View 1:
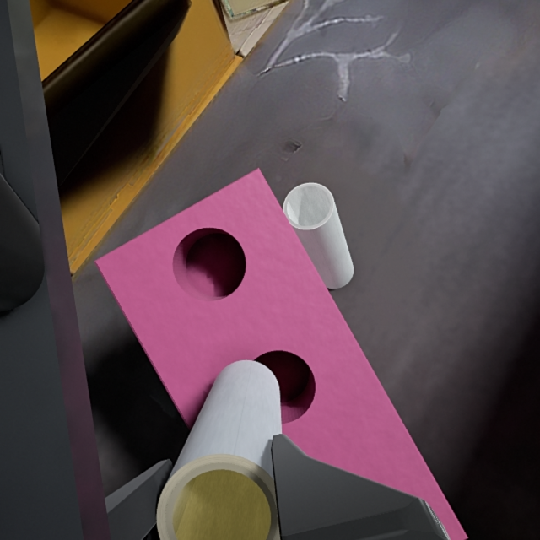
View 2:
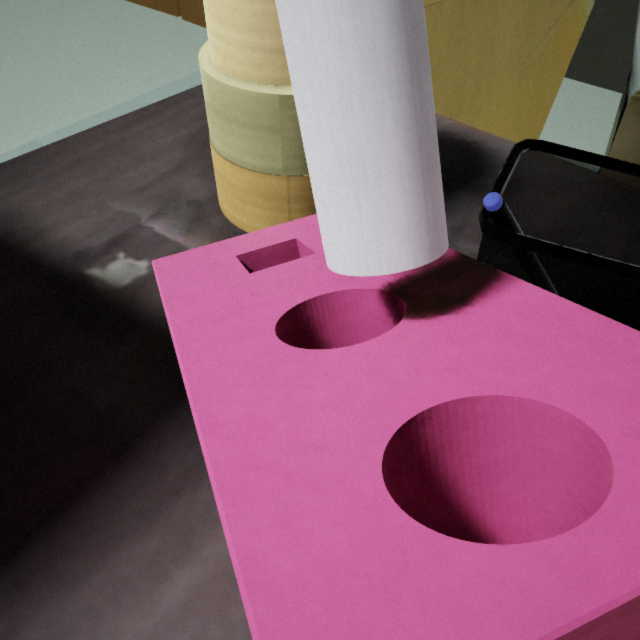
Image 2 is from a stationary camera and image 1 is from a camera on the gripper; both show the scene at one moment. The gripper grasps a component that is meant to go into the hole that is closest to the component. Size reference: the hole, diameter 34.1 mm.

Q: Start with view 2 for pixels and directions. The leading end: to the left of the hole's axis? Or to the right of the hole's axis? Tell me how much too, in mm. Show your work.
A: Leading end at [386, 253], hole at [339, 316]
Gap along the axis ≈ 15.7 mm
Pushed straight in, it lands at [395, 311]
Its miss has a component of 55.4 px to the right
Scale that way ≈ 3.96 px/mm
Offset = 55.4 / 3.96 = 14.0 mm
So: 14.0 mm right
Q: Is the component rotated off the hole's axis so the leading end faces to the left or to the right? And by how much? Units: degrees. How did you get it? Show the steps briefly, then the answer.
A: Leading end at [386, 253]
50 mm back along its center line: [351, 20]
If it were straight, that would be at [351, 20]
The difference has a component of 0.8 px to the right
At about 5.0 px/mm, that's 0.8 / 5.0 = 0.2 mm
Its back end leans asin(0.2 / 50) = 0° that way
So: 0°
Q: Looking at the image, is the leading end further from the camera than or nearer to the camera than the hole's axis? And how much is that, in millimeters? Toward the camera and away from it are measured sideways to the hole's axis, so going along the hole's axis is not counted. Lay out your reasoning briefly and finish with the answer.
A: View 2: leading end at [386, 253], hole at [339, 316]
View 1: leading end at [246, 393], hole at [278, 387]
Let g be the gap along the axis, d the offset away from view 2's camera, and s the offset to the right in view 2
s ≈ 14.0 mm
In view 2 it looks 12.6 mm out along the axis: 0.91 g + 0.42 d - 0.02 s = 12.6
In view 1 it looks 1.9 mm out along the axis: 0.22 g + 0.97 d + 0.11 s = 1.9
Solving: g = 15.6 mm, d = -3.2 mm
So: 3.2 mm nearer
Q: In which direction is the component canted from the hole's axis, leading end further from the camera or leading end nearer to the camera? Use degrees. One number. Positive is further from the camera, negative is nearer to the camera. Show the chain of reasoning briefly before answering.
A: If it were straight, the component would be seen about 71° from end-on
It's seen about 72° from end-on
Its back end leans 72 - 71 = 1° further from the camera, so its leading end points nearer to the camera
So: -1
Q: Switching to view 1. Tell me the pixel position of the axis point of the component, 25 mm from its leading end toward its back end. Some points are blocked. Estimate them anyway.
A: [242, 409]
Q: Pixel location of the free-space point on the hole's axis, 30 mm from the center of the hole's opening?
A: [279, 403]
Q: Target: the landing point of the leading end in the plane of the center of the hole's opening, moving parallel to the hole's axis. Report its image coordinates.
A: [247, 385]
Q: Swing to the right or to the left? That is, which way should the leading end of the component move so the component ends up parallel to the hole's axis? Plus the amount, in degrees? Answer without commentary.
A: 0°
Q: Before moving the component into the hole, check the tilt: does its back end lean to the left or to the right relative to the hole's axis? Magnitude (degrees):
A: 0°
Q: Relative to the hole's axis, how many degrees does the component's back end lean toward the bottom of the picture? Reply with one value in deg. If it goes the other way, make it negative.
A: 1
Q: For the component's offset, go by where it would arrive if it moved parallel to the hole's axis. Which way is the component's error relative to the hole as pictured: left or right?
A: Left
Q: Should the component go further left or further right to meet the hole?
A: right
